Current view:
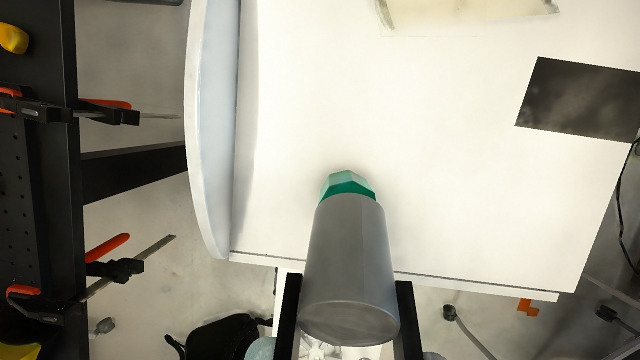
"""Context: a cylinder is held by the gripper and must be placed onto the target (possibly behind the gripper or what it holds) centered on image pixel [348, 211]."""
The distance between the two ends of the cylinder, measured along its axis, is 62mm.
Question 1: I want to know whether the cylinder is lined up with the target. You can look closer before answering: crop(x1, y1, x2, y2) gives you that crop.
crop(230, 140, 440, 350)
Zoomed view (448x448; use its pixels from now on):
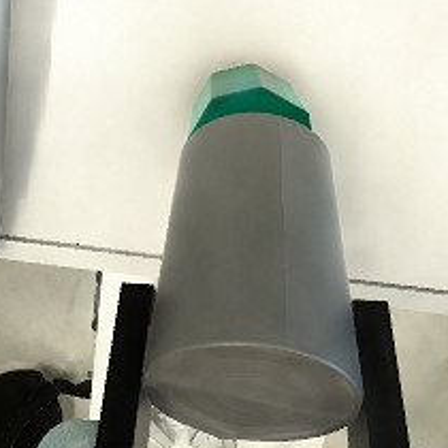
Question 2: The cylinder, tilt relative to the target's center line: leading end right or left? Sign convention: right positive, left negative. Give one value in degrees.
9
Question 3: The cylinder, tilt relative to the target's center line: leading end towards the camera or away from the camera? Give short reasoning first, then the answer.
Leading end at x=254, y=167
50 mm back along its center line: x=251, y=340
If it were straight, that would be at x=273, y=262
The difference has a component of 88.5 px away from the camera
At about 4.37 px/mm, that's 88.5 / 4.37 = 20.3 mm
Its back end leans asin(20.3 / 50) = 24° that way, so its leading end points towards the camera
Answer: towards
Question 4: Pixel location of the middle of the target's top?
x=252, y=151
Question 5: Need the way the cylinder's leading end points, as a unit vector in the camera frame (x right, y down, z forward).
[0.11, -0.62, 0.78]
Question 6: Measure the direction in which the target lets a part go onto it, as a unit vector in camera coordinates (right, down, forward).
[0.04, -0.22, 0.97]
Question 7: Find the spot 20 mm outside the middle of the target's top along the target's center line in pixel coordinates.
x=257, y=177
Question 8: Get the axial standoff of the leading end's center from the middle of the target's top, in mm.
13.0 mm
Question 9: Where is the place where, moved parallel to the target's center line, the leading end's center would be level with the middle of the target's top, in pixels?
x=251, y=151
